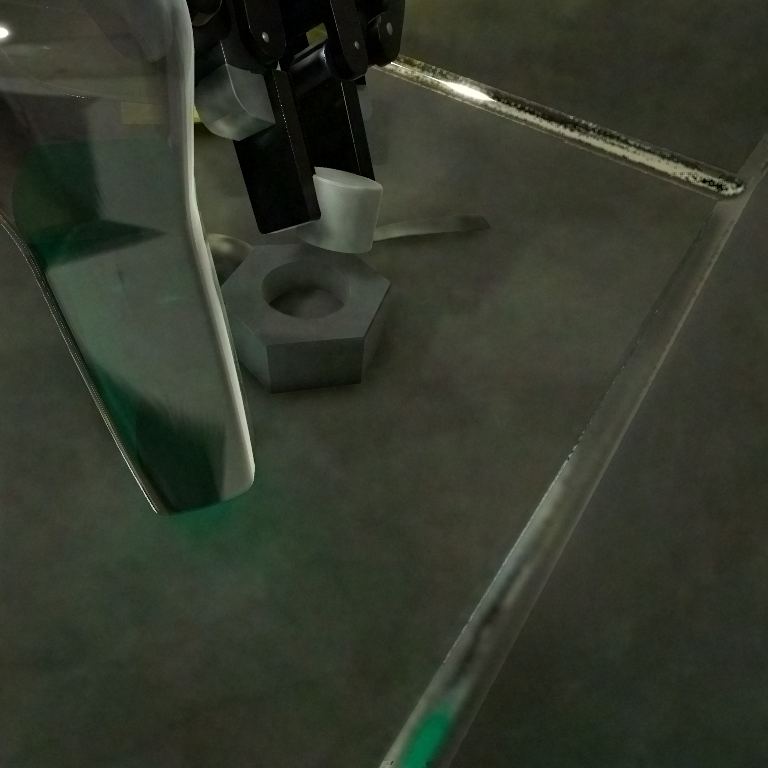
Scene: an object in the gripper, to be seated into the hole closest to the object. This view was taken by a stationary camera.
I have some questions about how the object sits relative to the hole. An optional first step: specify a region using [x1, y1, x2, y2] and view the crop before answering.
[250, 140, 460, 350]
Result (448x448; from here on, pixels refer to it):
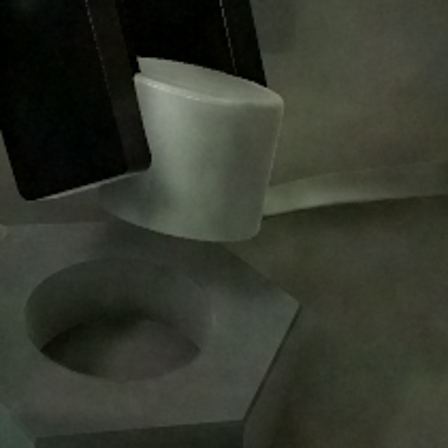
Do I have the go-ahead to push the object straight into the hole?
No. Tilt the object's rear end 9° left and 18° closer to the camera, pivoting on its lower end. Shift the object 0.81 cm left and 1.51 cm closer to the camera. Then slide it straight in.
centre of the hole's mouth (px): (120, 314)
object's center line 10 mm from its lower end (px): (190, 141)
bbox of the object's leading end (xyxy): [95, 185, 258, 242]
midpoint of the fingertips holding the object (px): (159, 170)
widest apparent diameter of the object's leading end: 166 px
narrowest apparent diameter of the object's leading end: 45 px
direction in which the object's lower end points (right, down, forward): [-0.22, 0.83, 0.50]
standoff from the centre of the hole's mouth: 0.64 cm
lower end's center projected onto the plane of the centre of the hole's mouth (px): (177, 250)
